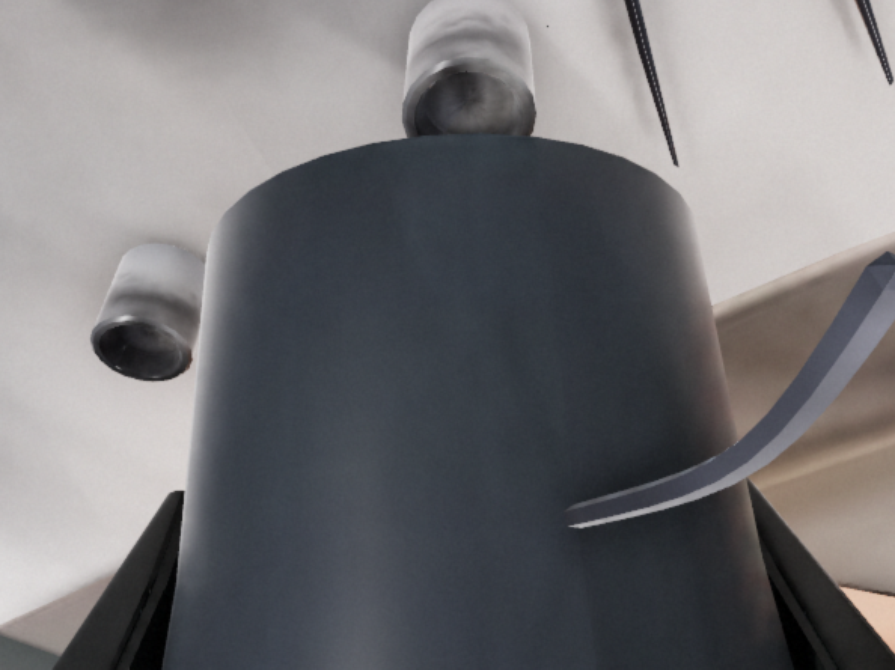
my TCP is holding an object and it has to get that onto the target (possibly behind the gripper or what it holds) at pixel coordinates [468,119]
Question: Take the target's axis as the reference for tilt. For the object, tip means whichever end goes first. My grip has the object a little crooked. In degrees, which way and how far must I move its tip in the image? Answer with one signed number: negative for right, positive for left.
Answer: -3.7°
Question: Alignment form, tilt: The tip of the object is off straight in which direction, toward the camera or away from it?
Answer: The tip is off straight by 21.1° toward the camera.
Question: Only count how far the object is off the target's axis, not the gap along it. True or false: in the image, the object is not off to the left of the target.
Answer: False
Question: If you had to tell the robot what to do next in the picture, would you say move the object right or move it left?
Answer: I'd say move it right.
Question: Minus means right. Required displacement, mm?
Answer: -1.8 mm
